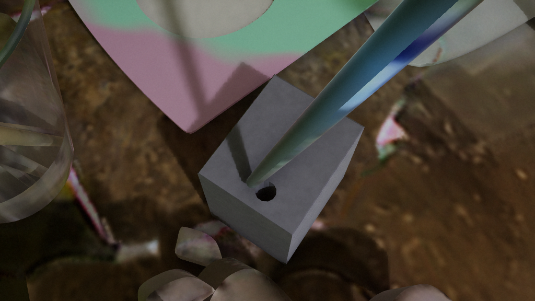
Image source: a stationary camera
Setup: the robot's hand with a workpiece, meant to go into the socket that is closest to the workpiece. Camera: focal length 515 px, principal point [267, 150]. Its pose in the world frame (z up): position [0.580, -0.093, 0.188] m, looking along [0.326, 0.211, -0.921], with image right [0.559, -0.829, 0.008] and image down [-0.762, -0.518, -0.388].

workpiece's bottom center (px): [252, 182]
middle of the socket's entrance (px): [265, 191]
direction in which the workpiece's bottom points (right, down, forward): [-0.29, 0.30, 0.91]
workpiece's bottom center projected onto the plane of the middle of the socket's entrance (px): [252, 186]
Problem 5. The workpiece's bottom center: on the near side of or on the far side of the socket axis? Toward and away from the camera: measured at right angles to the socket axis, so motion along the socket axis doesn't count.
far side
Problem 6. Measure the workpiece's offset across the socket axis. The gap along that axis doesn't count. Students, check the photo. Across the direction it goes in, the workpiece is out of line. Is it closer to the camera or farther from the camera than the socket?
Farther
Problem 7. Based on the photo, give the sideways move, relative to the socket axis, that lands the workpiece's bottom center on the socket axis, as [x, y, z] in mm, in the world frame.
[0.9, -4.1, 0.0]
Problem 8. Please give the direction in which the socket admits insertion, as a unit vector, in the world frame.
[0.00, 0.00, -1.00]
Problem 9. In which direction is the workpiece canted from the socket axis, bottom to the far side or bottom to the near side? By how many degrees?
far side, 5°
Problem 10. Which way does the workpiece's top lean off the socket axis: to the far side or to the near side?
near side
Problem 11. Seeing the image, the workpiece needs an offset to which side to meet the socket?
The right
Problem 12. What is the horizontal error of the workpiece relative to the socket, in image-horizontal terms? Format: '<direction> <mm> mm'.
left 3.9 mm
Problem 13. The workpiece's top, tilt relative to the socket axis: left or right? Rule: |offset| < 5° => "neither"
right
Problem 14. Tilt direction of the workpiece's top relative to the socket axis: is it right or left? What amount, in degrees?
right, 17°
